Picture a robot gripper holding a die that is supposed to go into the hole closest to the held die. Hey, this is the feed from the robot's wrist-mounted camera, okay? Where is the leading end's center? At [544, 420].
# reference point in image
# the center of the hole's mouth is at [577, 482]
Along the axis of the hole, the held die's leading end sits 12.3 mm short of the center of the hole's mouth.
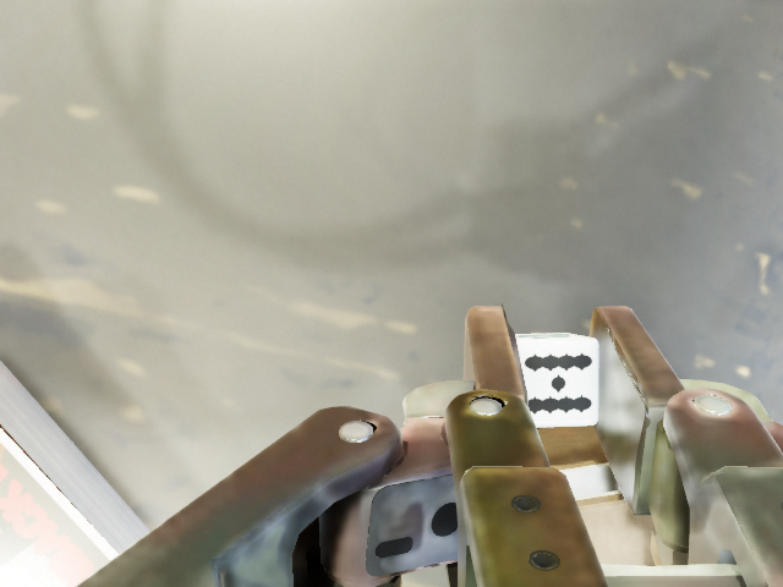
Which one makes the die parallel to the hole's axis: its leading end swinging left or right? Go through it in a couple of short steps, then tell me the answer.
Leading end at [544, 420]
10 mm back along its center line: [544, 367]
If it were straight, that would be at [536, 367]
The difference has a component of 8.0 px right
At about 5.47 px/mm, that's 8.0 / 5.47 = 1.5 mm
Its tail end leans asin(1.5 / 10) = 9° that way, so its leading end points left
So: Right
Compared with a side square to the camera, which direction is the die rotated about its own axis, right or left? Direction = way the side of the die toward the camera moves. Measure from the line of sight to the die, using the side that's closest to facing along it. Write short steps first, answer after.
Across its leading end, its midline runs from [503, 422] to [585, 419]
Square to the camera, that would run from [502, 420] to [587, 421]
So it's rolled about 17° right
So: Right
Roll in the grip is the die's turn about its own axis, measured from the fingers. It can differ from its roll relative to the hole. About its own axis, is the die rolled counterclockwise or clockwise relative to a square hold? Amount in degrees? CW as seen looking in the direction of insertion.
Counterclockwise, 8°
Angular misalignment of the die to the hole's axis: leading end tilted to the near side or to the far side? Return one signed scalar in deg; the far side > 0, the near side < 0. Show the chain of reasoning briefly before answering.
Leading end at [544, 420]
10 mm back along its center line: [544, 367]
If it were straight, that would be at [536, 367]
The difference has a component of 0.2 px to the far side
At about 0.72 px/mm, that's 0.2 / 0.72 = 0.3 mm
Its tail end leans asin(0.3 / 10) = 2° that way, so its leading end points to the near side
So: -2
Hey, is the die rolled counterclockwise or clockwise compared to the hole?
Counterclockwise
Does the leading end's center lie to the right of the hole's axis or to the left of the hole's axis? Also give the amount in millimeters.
Left, 4.1 mm
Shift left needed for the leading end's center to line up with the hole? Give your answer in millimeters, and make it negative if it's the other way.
-4.1
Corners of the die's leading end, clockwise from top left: [492, 415], [570, 413], [601, 426], [515, 429]
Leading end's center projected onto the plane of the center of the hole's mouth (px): [554, 485]
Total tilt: 9°
